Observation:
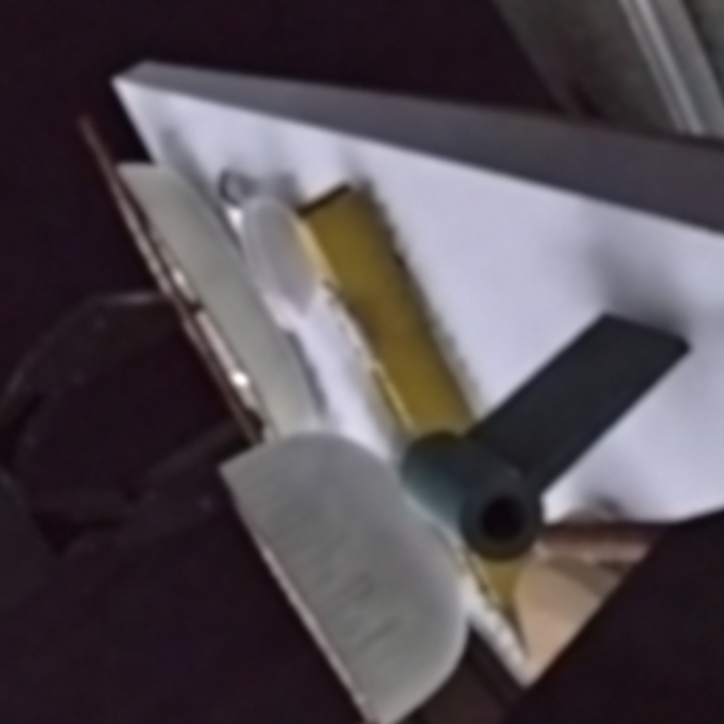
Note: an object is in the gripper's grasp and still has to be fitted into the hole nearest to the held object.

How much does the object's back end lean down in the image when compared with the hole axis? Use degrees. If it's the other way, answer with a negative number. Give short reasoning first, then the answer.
Leading end at (550, 537)
30 mm back along its center line: (640, 539)
If it were straight, that would be at (636, 597)
The difference has a component of 54.2 px up in the image
At about 7.18 px/mm, that's 54.2 / 7.18 = 7.5 mm
Its back end leans asin(7.5 / 30) = 14° that way, so its leading end points down in the image
Answer: -14
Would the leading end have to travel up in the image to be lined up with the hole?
yes
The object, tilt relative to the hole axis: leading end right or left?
left
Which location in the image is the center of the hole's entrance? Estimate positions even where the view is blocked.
(503, 518)
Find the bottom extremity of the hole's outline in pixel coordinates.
(503, 543)
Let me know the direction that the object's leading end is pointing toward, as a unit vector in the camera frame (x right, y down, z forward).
[-0.48, 0.03, 0.88]
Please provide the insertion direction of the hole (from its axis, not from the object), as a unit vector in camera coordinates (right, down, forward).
[-0.46, -0.22, 0.86]
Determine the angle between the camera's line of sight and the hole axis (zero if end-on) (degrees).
25°
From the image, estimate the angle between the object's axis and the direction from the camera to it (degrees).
23°
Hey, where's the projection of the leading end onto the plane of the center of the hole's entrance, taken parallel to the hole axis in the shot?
(528, 521)
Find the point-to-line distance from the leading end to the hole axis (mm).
4.3 mm
